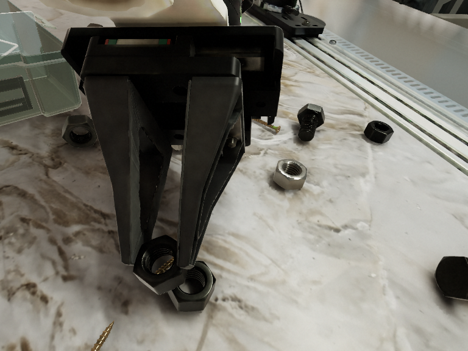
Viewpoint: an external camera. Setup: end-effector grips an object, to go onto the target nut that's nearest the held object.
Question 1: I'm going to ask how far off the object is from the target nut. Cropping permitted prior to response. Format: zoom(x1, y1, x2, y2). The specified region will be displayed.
zoom(80, 161, 270, 351)
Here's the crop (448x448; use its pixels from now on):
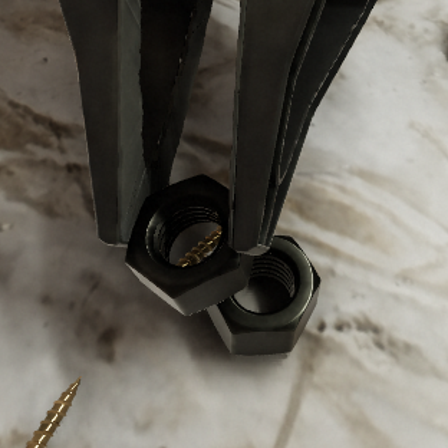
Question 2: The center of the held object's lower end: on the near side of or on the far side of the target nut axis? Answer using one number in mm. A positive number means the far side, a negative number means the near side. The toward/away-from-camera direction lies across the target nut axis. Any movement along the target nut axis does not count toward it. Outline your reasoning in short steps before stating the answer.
Leading end at [201, 254], target nut at [264, 279]
Gap along the axis ≈ 6.6 mm
Pushed straight on, it lands at [202, 271]
Its miss has a component of 11.8 px to the far side
Scale that way ≈ 4.66 px/mm
Offset = 11.8 / 4.66 = 2.5 mm
Answer: 2.5
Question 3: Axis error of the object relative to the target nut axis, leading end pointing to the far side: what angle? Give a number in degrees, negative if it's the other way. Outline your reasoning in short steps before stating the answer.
Leading end at [201, 254]
10 mm back along its center line: [189, 234]
If it were straight, that would be at [200, 227]
The difference has a component of 5.2 px to the near side
At about 4.86 px/mm, that's 5.2 / 4.86 = 1.1 mm
Its back end leans asin(1.1 / 10) = 6° that way, so its leading end points to the far side
Answer: 6
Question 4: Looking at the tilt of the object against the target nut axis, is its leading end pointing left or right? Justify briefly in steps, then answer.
Leading end at [201, 254]
10 mm back along its center line: [189, 234]
If it were straight, that would be at [200, 227]
The difference has a component of 10.1 px left
At about 5.57 px/mm, that's 10.1 / 5.57 = 1.8 mm
Its back end leans asin(1.8 / 10) = 10° that way, so its leading end points right
Answer: Right
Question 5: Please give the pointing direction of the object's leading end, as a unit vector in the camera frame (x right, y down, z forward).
[0.03, 0.63, 0.77]
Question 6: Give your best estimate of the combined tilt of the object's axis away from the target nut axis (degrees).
12
